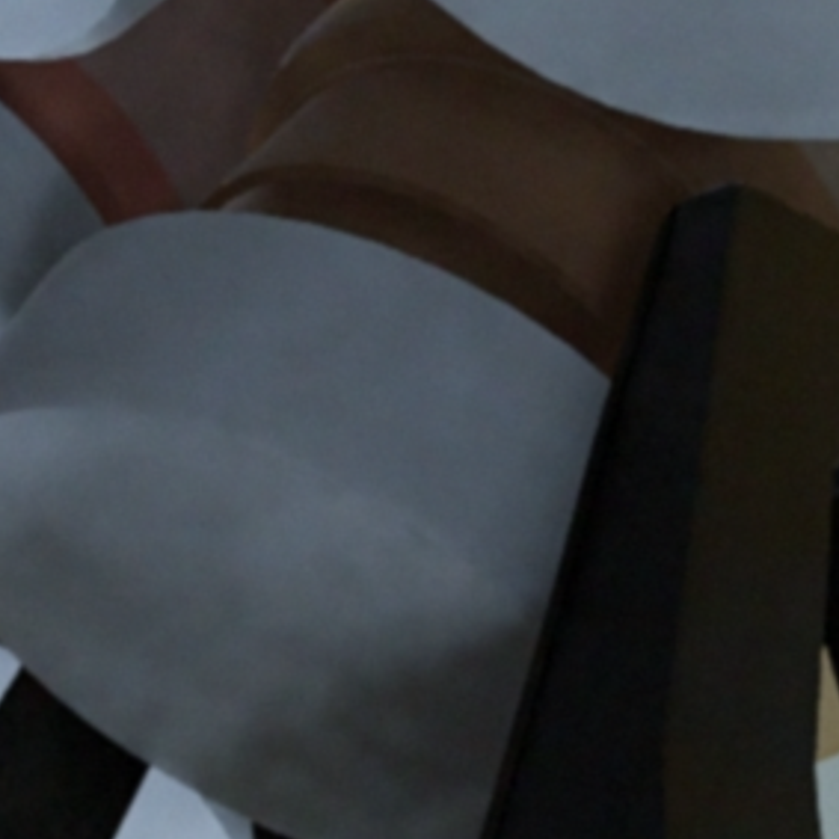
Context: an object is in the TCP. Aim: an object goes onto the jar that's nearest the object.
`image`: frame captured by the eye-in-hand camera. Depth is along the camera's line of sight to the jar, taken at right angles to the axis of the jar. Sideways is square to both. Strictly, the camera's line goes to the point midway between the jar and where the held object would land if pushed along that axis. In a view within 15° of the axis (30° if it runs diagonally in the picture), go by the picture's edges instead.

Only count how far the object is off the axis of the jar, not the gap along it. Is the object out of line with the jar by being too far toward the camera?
Yes
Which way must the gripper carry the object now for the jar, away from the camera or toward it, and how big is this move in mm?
Away from the camera, 2.1 mm.
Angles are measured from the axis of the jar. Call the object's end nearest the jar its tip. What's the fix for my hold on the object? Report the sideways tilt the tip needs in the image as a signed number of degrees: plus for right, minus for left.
9°
